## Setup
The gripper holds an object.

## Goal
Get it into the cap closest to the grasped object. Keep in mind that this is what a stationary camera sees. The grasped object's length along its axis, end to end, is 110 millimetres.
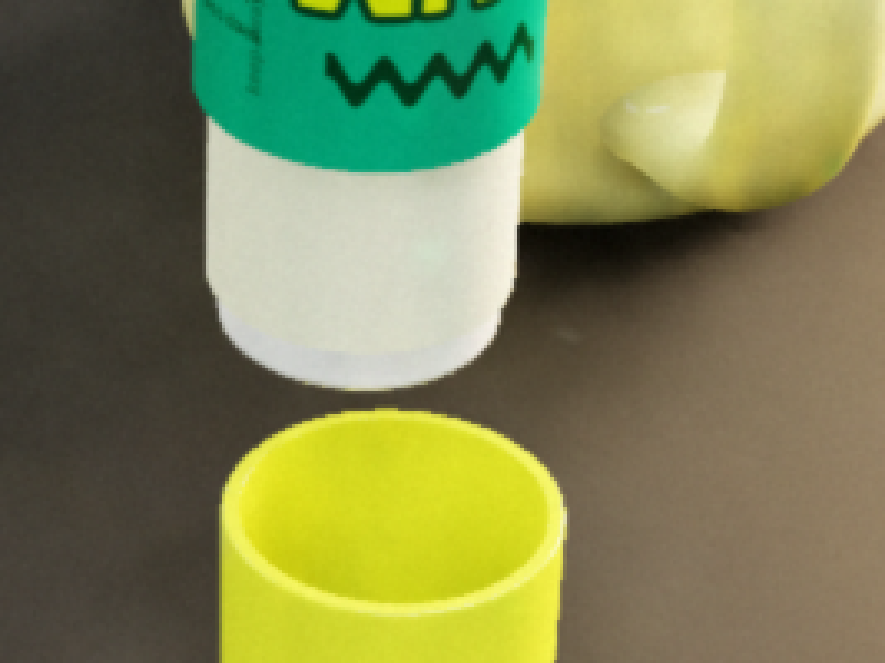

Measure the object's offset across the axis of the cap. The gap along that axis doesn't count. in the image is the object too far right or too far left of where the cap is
too far left

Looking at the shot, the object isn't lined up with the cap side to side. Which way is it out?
Left

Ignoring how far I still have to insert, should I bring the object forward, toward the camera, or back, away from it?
I should bring it forward.

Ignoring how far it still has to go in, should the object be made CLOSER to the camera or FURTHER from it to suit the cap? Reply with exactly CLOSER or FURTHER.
CLOSER
